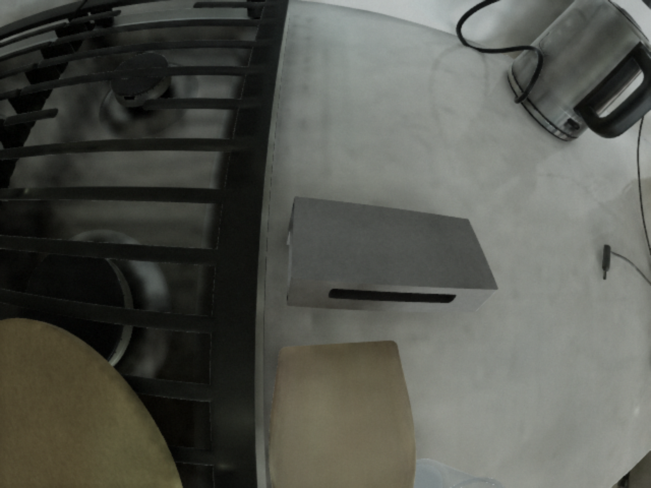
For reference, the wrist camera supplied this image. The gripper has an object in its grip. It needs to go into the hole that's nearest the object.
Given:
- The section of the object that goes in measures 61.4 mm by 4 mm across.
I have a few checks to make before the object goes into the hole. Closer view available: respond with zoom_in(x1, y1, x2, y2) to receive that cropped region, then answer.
zoom_in(150, 168, 470, 488)
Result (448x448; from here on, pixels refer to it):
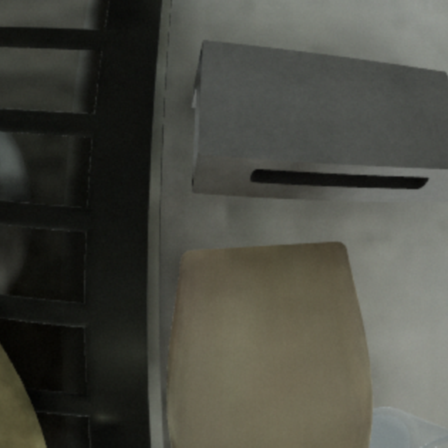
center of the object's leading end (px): (263, 246)

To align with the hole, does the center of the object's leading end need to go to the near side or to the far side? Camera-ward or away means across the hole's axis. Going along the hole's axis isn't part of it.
near side

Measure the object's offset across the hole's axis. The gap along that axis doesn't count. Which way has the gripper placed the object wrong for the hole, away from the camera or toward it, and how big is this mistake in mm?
Away from the camera, 19 mm.
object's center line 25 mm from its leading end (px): (265, 307)
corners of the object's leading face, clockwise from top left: (188, 247), (338, 238), (337, 243), (189, 252)

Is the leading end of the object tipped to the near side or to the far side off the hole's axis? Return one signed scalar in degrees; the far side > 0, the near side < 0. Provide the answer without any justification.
12
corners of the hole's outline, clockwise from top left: (253, 168), (431, 177), (420, 189), (248, 182)

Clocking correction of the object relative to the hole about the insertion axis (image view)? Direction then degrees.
CW 15 deg

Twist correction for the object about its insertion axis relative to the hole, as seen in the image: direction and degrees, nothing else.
clockwise 15°
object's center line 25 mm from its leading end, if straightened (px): (267, 312)
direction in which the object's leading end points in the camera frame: [-0.01, -0.59, 0.80]
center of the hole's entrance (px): (345, 180)
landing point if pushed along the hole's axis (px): (261, 216)
